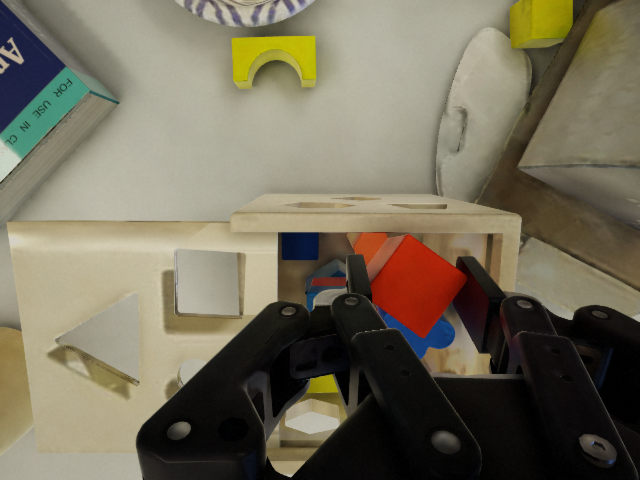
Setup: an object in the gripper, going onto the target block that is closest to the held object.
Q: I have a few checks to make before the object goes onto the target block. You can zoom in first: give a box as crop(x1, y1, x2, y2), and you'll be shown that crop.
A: crop(310, 190, 480, 360)
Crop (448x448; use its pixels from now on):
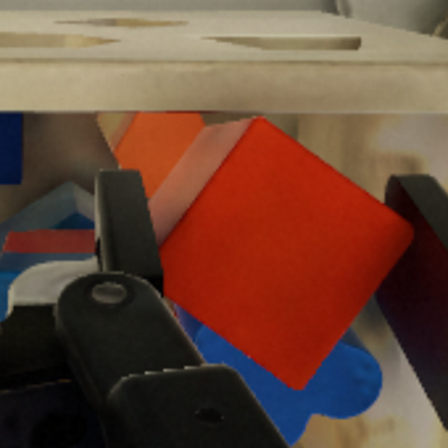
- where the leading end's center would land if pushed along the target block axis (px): (170, 158)
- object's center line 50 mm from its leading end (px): (273, 247)
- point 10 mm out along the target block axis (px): (173, 161)
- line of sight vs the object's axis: 10 degrees
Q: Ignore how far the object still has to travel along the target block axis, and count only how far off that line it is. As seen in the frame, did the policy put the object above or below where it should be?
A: Below
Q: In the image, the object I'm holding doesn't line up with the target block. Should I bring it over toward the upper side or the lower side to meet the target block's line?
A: upper
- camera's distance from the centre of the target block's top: 28.0 cm
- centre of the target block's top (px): (167, 153)
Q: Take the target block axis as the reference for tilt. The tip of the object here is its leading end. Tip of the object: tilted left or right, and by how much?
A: Right by 2°
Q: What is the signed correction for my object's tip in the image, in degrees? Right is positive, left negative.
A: -2°
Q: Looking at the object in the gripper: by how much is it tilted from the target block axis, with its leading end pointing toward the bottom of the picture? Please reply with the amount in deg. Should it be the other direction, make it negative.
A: 11
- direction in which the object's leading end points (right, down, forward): [0.03, 0.02, 1.00]
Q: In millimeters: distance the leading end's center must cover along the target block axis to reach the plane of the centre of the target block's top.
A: Unclear when looking along the axis: roughly 44 to 73 mm. A look from the side would help.
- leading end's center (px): (221, 225)
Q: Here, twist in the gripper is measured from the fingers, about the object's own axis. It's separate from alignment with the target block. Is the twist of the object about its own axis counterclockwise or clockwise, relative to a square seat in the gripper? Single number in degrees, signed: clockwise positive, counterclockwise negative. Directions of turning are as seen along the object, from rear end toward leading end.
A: 35
